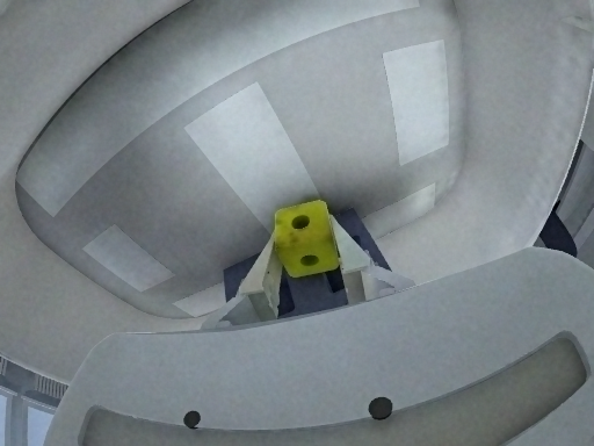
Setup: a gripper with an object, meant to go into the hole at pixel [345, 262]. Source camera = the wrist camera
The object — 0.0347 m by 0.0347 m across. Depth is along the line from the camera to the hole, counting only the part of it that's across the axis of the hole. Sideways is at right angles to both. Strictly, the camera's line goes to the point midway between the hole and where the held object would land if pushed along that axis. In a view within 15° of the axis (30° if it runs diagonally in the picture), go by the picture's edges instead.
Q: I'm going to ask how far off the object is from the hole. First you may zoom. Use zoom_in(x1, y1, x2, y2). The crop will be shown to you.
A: zoom_in(220, 190, 400, 370)
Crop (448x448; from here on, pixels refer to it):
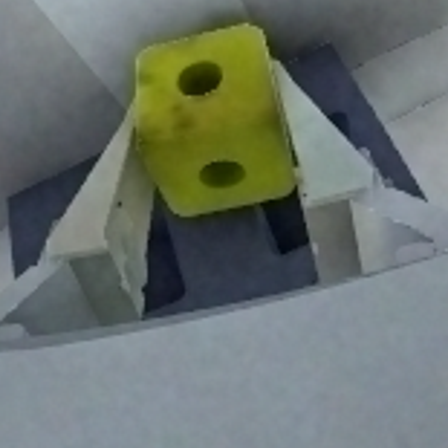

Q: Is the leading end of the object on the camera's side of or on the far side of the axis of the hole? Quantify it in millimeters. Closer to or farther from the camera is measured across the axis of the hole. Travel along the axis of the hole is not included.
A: 13.6 mm to the far side

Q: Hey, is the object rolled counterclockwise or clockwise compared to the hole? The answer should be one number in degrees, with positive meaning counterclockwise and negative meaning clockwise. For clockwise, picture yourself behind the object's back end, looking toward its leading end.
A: -11

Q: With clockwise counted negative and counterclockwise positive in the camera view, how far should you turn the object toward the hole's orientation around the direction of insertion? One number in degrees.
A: +11°

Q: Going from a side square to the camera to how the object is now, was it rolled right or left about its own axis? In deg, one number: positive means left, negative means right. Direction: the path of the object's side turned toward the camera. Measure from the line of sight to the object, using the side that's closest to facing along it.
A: 11

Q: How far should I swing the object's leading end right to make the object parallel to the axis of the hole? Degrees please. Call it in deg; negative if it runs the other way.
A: 7

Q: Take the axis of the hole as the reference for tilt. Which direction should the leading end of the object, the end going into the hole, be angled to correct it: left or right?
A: right
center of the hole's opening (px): [311, 180]
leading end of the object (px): [230, 159]
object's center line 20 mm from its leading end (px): [213, 115]
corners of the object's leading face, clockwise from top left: [170, 126], [280, 102], [298, 196], [175, 221]
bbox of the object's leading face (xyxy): [170, 102, 298, 221]
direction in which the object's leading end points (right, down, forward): [0.26, 0.66, 0.70]
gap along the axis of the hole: 9.1 mm
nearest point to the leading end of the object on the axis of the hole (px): [303, 163]
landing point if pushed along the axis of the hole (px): [240, 175]
